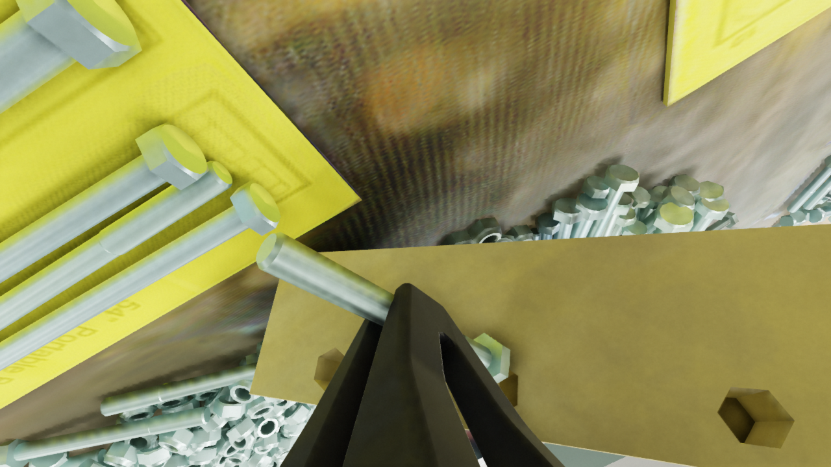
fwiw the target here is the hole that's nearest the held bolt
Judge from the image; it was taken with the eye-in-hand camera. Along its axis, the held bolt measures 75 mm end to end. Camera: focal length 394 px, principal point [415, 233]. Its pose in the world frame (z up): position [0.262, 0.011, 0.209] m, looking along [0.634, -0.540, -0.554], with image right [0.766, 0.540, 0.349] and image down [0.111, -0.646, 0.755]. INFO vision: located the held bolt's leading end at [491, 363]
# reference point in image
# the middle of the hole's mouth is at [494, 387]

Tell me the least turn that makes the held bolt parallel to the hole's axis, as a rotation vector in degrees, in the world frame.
[7, 13, -11]

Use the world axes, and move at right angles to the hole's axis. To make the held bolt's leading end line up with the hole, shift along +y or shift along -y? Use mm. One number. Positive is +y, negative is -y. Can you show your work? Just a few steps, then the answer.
Move down in the image ≈ 6.1 mm, along [-0.33, -0.63, 0.71]
Move farther from the camera ≈ -2.0 mm, along [-0.33, -0.63, -0.71]
y: 6.1 × -0.63 + -2.0 × -0.63 = -2.6 mm
Final answer: -2.6

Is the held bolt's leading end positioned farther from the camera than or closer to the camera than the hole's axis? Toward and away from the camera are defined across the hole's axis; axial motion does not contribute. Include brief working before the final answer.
Leading end at [491, 363], hole at [494, 387]
Gap along the axis ≈ 2.6 mm
Pushed straight in, it lands at [493, 364]
Its miss has a component of 6.9 px farther from the camera
Scale that way ≈ 3.4 px/mm
Offset = 6.9 / 3.4 = 2.0 mm
Final answer: farther

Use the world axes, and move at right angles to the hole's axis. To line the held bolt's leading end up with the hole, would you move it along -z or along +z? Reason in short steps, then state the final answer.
Move down in the image ≈ 6.1 mm, along [-0.33, -0.63, 0.71]
Move farther from the camera ≈ -2.0 mm, along [-0.33, -0.63, -0.71]
z: 6.1 × 0.71 + -2.0 × -0.71 = 5.8 mm
Final answer: +z

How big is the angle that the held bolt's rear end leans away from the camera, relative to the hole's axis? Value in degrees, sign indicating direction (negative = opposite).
18

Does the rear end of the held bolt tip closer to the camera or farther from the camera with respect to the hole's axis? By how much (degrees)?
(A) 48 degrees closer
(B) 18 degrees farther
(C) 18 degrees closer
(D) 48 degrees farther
B
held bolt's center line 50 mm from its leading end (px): [368, 300]
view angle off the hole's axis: 16 degrees
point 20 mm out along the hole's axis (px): [472, 381]
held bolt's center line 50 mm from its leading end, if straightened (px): [418, 329]
